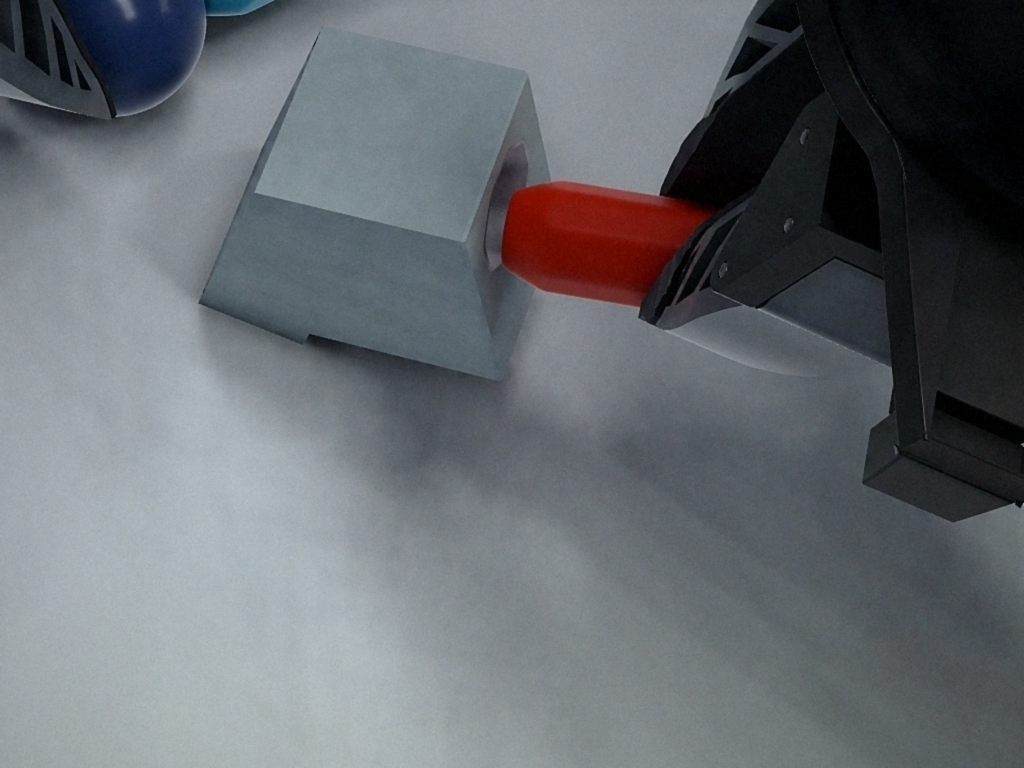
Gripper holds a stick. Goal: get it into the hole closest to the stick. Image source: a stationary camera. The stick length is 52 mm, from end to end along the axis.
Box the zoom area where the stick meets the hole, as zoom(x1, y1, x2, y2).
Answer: zoom(470, 120, 770, 420)
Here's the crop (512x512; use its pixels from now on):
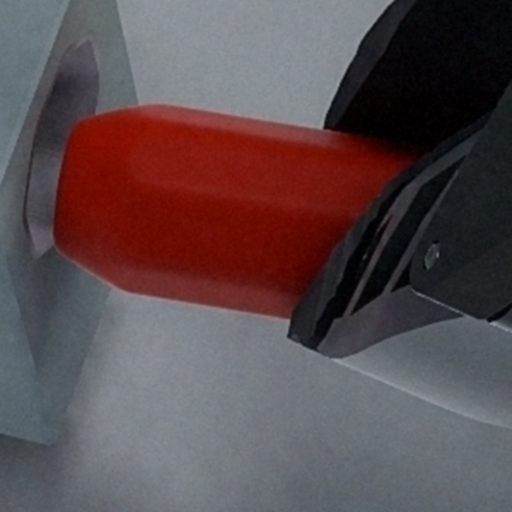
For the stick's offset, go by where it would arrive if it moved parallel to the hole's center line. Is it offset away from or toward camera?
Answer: Toward
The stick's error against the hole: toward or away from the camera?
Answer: Toward
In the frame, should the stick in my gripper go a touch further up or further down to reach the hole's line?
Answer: up
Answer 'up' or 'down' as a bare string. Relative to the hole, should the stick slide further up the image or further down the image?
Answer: up
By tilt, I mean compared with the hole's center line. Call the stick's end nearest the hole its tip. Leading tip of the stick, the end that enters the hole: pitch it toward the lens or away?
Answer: Away
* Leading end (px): [65, 185]
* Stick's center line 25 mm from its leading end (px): [312, 225]
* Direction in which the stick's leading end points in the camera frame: [-0.98, -0.17, 0.12]
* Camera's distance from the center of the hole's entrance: 53.3 cm
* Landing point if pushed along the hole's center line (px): [48, 181]
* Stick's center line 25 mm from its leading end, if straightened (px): [304, 241]
